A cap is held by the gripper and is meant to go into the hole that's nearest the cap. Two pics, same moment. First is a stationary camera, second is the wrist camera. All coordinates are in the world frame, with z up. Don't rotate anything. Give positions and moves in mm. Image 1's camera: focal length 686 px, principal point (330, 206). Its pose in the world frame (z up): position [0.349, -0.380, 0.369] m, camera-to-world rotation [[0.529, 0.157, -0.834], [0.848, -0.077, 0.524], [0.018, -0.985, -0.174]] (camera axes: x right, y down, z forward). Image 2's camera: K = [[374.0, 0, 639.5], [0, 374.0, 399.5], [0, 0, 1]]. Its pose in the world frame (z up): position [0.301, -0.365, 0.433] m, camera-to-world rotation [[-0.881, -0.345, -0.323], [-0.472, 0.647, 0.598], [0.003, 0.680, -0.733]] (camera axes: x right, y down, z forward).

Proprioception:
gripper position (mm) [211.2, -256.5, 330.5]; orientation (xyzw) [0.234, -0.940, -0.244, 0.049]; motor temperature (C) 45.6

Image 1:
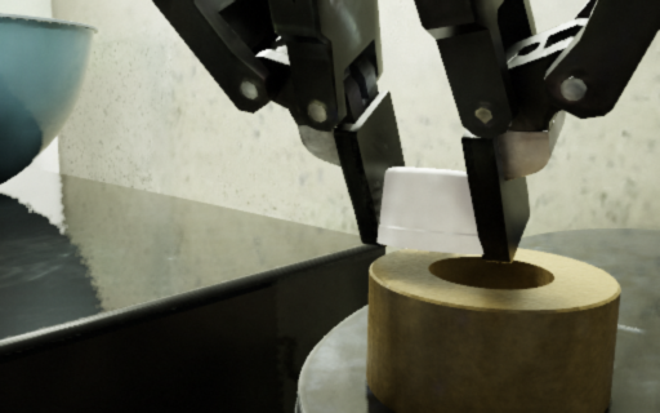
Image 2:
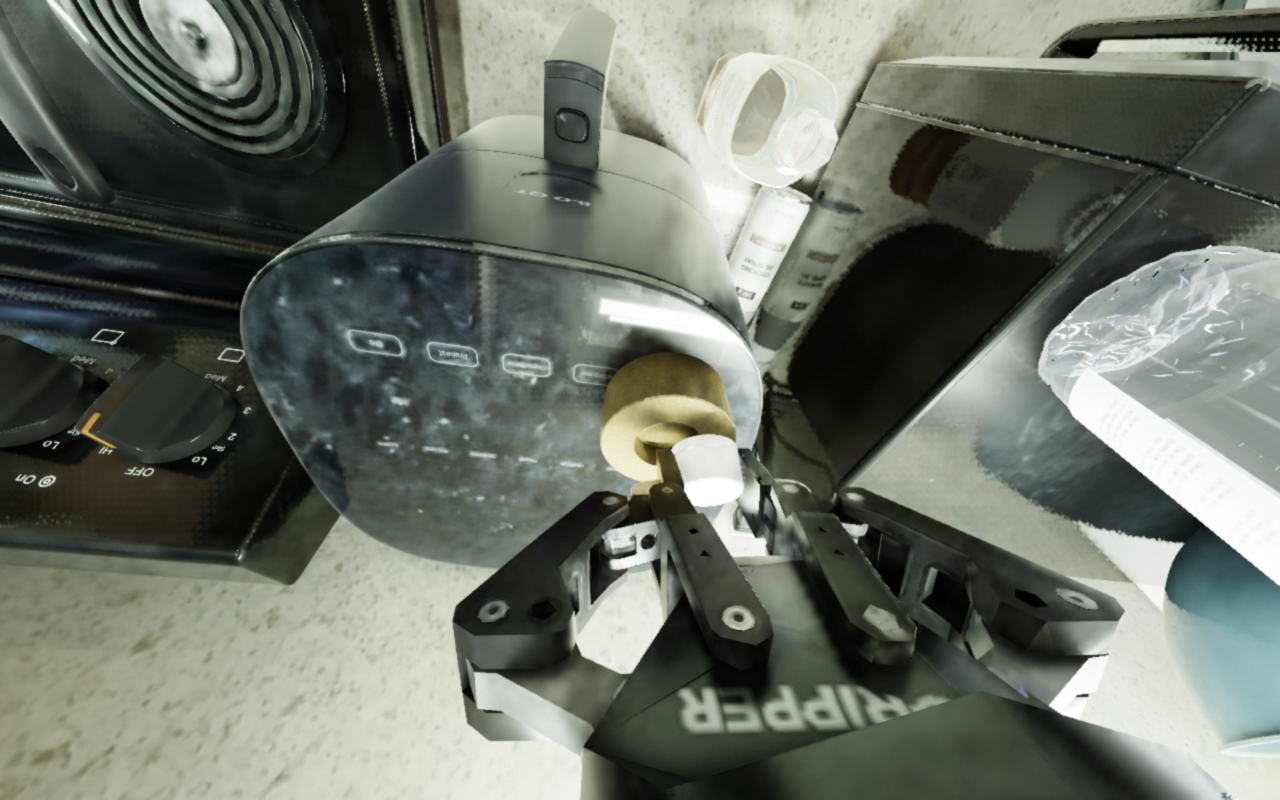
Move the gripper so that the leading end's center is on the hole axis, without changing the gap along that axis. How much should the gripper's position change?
[12.9, 8.2, 0.0]
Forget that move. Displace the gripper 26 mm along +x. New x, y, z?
[237.2, -256.5, 330.5]
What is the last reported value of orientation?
[0.234, -0.940, -0.244, 0.049]
